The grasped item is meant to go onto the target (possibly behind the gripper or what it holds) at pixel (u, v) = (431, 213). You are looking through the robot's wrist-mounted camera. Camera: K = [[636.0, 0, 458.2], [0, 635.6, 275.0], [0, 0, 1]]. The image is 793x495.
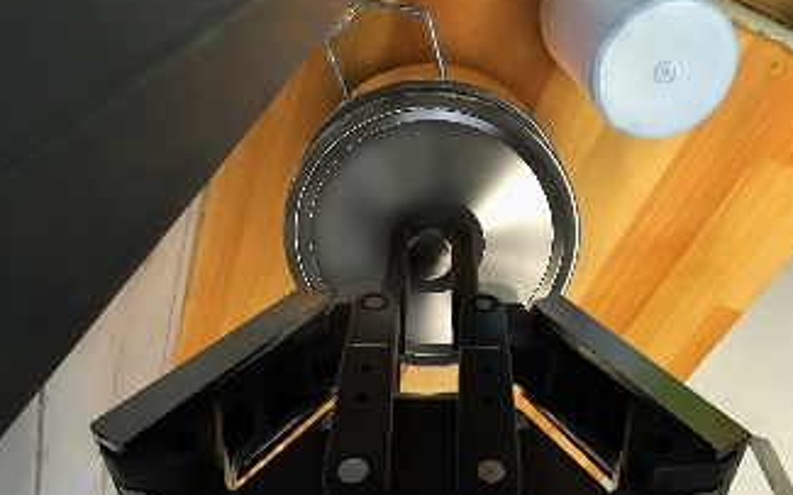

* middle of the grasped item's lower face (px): x=432, y=240
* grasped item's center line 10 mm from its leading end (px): x=431, y=252
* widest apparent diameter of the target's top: 275 px
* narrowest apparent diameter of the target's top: 237 px
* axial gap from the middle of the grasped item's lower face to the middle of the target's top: 1.8 cm
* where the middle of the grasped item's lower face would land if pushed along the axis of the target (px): x=433, y=214
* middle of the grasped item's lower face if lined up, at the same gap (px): x=430, y=240

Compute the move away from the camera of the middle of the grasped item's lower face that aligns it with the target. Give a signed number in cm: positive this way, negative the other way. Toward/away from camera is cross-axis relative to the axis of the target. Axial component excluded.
0.0

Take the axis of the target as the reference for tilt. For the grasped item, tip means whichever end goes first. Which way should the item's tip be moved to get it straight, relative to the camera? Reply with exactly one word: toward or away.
toward

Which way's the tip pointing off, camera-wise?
Away from the camera.
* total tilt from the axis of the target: 10 degrees
